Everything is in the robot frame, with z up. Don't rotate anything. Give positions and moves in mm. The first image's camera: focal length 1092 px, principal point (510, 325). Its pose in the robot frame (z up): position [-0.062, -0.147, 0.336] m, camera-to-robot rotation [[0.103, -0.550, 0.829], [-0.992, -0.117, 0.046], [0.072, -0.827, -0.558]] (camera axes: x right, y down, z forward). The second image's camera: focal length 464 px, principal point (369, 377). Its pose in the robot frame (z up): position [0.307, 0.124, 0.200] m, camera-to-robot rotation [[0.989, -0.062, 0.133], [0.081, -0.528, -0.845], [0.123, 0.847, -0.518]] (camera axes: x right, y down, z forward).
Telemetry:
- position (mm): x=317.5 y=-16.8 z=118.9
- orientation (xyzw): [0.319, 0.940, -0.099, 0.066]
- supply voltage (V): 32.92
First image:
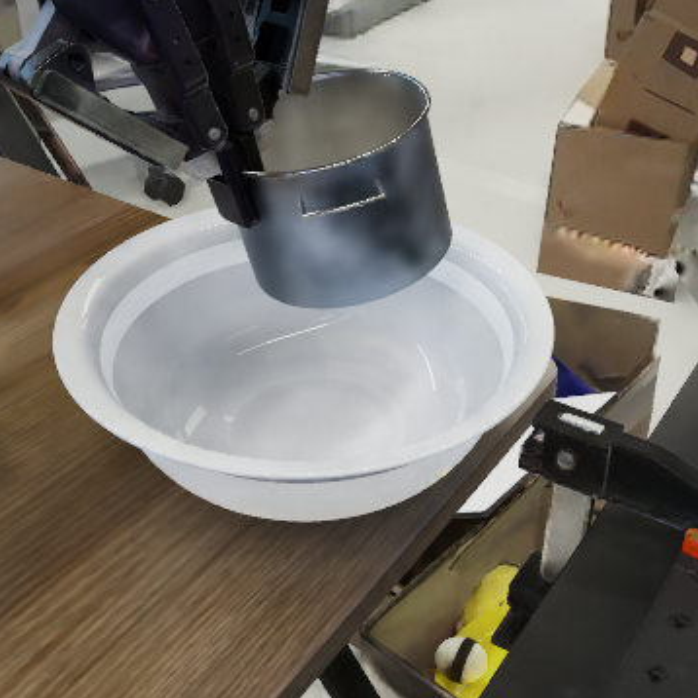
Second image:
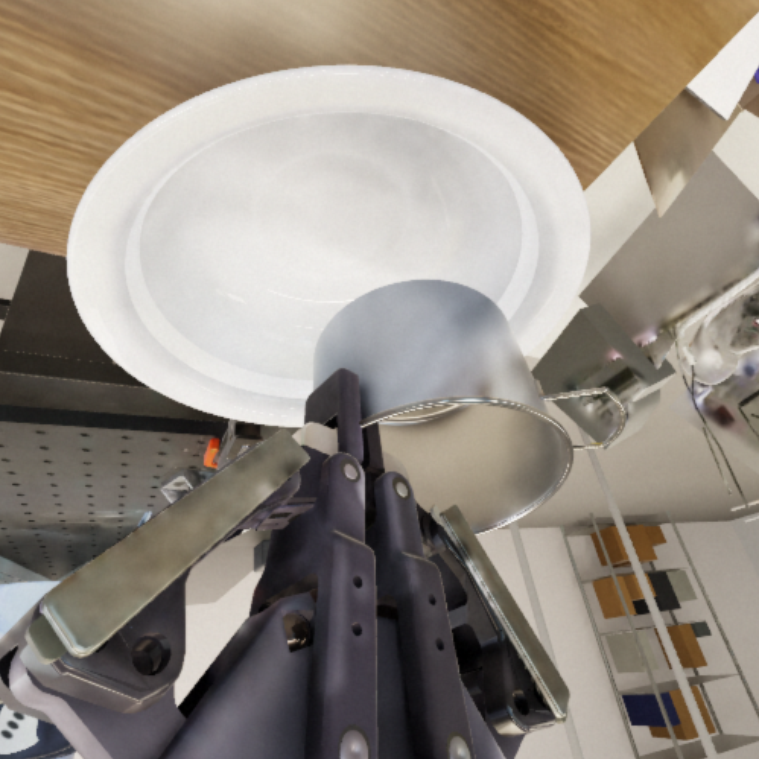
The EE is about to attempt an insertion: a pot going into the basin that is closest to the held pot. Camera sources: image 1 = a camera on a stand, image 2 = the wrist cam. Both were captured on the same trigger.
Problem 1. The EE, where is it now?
x=317.5 y=-16.8 z=118.9
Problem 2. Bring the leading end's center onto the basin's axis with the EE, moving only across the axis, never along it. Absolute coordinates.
x=285.3 y=-7.7 z=118.9
